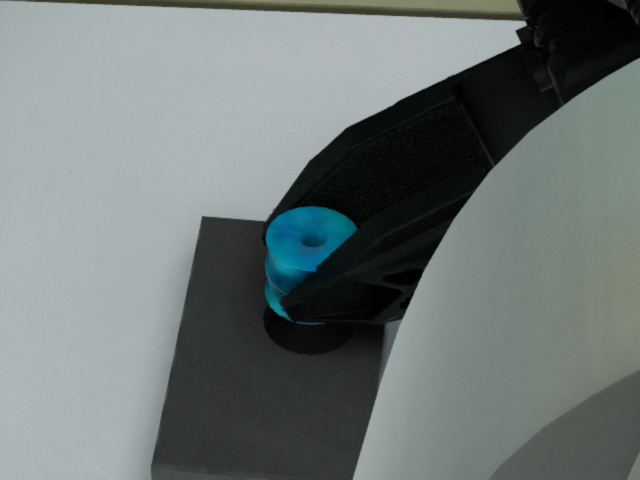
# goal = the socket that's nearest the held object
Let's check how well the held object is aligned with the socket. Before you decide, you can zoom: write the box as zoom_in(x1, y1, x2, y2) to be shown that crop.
zoom_in(210, 190, 420, 400)
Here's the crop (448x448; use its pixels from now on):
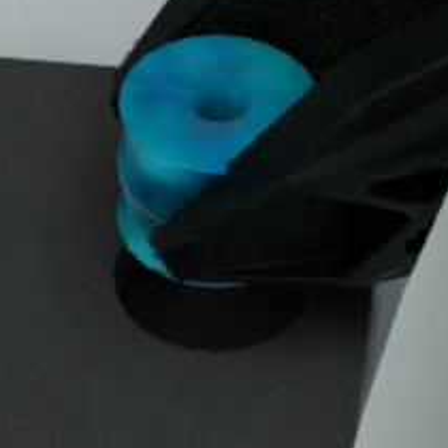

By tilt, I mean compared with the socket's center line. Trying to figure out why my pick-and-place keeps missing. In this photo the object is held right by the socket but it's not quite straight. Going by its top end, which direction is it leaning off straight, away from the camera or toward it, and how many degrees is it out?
Away from the camera, 4°

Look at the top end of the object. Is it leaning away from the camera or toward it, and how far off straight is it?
Away from the camera, 4 degrees

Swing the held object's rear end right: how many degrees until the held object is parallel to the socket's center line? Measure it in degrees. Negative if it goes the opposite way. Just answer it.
-2

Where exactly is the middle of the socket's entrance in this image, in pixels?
(214,274)

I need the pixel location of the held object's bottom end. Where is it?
(215,217)

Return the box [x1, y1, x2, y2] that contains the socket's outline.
[113, 198, 315, 351]

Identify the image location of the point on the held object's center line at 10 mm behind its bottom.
(218,147)

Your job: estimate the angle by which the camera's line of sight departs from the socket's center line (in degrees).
41

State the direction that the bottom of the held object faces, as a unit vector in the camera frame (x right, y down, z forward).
[-0.03, 0.73, 0.68]

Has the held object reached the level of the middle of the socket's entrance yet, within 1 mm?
no

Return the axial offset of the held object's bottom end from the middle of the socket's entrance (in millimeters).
9

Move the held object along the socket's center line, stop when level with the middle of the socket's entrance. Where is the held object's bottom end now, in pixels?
(215,274)

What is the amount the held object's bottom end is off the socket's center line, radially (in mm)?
0
